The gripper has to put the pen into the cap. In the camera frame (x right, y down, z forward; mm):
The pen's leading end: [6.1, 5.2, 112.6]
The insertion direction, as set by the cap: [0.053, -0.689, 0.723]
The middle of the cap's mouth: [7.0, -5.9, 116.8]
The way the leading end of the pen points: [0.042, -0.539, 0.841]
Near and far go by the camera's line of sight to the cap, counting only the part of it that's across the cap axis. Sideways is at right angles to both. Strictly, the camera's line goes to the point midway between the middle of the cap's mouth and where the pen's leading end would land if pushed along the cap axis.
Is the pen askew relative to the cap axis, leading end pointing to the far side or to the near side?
Far side
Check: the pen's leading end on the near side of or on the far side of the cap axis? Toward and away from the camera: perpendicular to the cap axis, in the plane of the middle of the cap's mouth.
Far side
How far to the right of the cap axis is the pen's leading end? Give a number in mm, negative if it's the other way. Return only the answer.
-0.4
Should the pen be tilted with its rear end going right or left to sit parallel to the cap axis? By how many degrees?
Left, 1°
